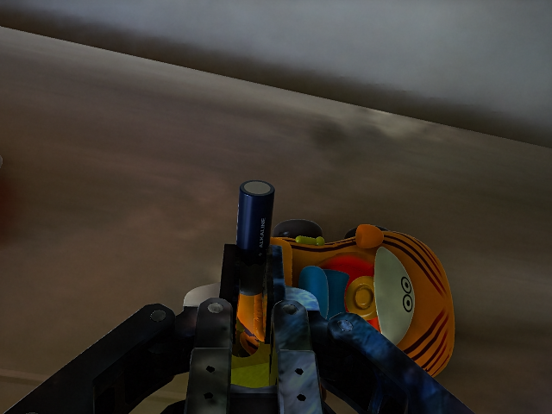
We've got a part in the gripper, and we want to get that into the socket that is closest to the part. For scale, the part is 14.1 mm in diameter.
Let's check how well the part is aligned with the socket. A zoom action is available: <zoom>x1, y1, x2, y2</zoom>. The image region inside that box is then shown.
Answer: <zoom>140, 204, 350, 414</zoom>
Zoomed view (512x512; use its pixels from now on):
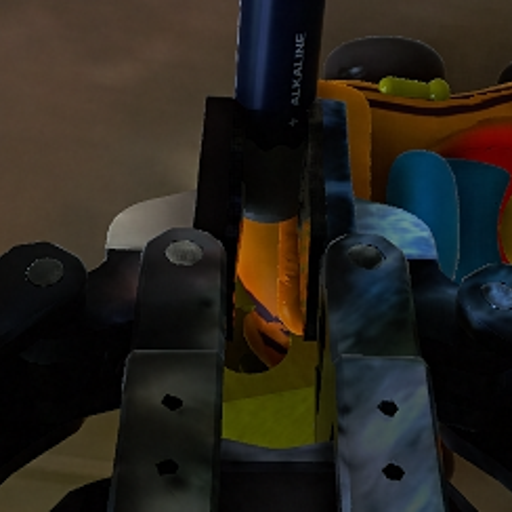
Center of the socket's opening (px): x=249, y=339
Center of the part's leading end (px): x=266, y=204
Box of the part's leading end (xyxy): [228, 180, 305, 229]
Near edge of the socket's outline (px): x=248, y=374
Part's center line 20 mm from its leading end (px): x=274, y=113
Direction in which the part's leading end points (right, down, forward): [-0.09, 0.86, 0.50]
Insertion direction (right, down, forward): [-0.07, 0.79, 0.61]
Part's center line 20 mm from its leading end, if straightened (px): x=271, y=124
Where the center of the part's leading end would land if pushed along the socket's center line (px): x=262, y=295

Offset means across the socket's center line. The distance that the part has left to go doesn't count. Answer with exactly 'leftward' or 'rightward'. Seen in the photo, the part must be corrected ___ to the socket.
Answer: leftward

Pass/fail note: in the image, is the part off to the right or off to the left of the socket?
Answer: Off to the right

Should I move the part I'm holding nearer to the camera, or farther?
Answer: I should move it nearer.

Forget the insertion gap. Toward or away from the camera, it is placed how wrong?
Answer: Too far away from the camera

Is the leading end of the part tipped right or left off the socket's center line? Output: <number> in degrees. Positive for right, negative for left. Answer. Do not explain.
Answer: -1

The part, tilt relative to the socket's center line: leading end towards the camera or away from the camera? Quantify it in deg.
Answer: 8° towards

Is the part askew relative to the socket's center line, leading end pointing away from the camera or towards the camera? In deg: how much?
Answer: 8° towards
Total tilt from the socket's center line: 8°
